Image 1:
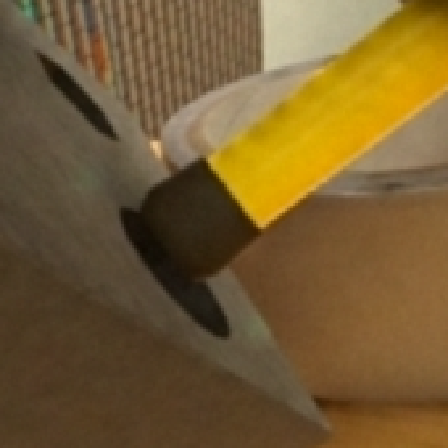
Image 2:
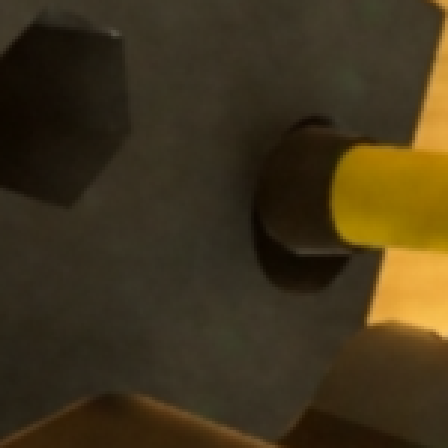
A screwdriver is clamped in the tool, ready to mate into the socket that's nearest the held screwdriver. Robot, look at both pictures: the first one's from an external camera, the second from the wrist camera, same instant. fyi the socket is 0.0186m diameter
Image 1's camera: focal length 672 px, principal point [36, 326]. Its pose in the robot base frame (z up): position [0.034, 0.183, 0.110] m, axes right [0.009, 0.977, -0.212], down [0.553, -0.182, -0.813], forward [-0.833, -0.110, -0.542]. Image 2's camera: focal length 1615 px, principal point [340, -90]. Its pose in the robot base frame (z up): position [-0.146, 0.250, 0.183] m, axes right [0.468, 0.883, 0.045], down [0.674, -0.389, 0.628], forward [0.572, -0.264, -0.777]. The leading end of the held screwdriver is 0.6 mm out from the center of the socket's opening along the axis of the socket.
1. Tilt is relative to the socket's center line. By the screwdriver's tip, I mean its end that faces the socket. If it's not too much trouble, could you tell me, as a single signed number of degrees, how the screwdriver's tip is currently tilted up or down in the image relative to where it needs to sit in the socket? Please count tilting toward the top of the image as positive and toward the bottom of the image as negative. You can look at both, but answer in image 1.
+2°
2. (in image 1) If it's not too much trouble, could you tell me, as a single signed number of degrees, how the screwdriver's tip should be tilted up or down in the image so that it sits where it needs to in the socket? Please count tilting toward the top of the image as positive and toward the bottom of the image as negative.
-2°
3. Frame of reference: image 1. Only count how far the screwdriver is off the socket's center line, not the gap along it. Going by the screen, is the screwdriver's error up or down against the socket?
The error is up on the screen.
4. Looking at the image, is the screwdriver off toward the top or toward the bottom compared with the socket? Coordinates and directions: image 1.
It's off toward the top of the image.
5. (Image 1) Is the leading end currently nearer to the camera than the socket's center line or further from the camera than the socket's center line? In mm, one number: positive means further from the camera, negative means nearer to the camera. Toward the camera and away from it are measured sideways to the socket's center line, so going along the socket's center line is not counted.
3.5
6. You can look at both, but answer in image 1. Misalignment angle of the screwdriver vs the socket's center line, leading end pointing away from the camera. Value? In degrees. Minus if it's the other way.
-4
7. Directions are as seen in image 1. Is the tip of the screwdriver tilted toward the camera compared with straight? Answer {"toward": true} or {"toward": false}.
{"toward": true}
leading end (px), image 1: [168, 243]
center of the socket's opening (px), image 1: [176, 271]
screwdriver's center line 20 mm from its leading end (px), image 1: [322, 126]
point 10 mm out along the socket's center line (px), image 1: [250, 211]
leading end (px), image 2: [292, 188]
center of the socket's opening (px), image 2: [312, 205]
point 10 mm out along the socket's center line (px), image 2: [388, 221]
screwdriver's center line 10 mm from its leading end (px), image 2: [369, 195]
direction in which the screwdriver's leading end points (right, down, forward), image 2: [-0.78, 0.04, 0.63]
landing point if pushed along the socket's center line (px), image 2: [288, 187]
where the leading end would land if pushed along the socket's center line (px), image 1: [164, 247]
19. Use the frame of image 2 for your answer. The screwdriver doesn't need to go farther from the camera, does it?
Yes, it does.
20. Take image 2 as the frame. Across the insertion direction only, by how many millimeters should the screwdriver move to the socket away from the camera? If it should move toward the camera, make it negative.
+4.4 mm
